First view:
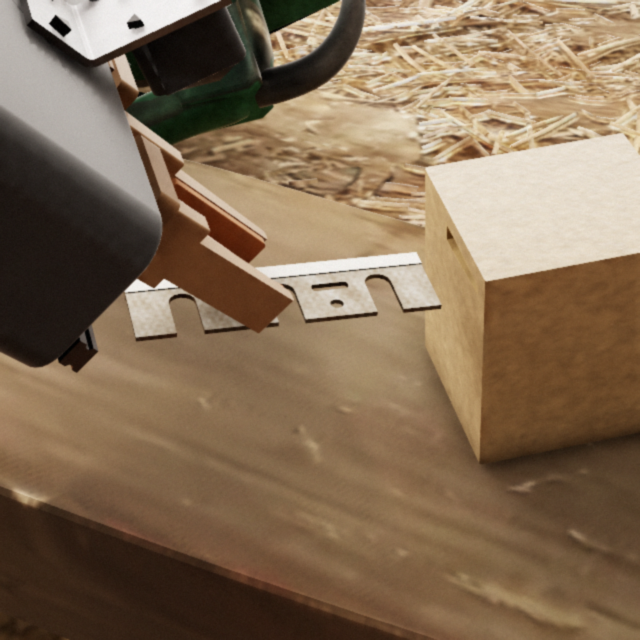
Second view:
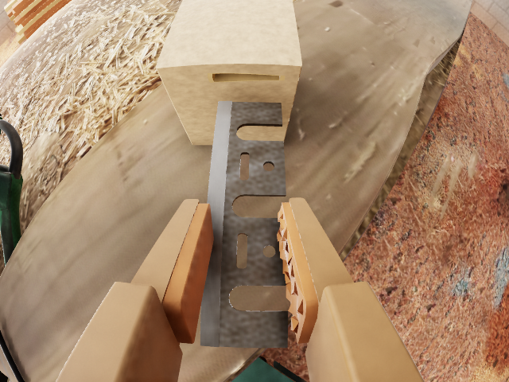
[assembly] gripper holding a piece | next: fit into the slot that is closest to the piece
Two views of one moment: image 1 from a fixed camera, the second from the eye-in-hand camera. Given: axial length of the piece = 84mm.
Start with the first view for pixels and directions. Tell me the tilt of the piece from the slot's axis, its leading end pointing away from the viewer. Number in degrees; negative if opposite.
4
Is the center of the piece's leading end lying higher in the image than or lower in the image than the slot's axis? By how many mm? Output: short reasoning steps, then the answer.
Leading end at (428, 280), slot at (460, 259)
Gap along the axis ≈ 10.0 mm
Pushed straight in, it lands at (462, 274)
Its miss has a component of 15.4 px toward the bottom of the picture
Scale that way ≈ 3.56 px/mm
Offset = 15.4 / 3.56 = 4.3 mm
Answer: Lower, 4.3 mm
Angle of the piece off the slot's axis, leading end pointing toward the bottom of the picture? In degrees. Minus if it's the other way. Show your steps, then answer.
Leading end at (428, 280)
50 mm back along its center line: (253, 298)
If it were straight, that would be at (254, 313)
The difference has a component of 14.4 px toward the top of the picture
At about 3.65 px/mm, that's 14.4 / 3.65 = 3.9 mm
Its back end leans asin(3.9 / 50) = 4° that way, so its leading end points toward the bottom of the picture
Answer: 4
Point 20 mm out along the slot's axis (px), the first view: (392, 271)
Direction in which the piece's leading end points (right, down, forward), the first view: [0.97, -0.10, 0.23]
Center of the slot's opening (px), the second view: (245, 77)
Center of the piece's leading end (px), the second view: (249, 103)
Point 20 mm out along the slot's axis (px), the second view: (243, 118)
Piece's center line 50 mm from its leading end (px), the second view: (245, 231)
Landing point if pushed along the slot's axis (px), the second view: (250, 84)
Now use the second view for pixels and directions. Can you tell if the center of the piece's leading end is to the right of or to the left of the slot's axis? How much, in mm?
Right, 1.9 mm
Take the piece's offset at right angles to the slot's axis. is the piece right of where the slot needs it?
yes
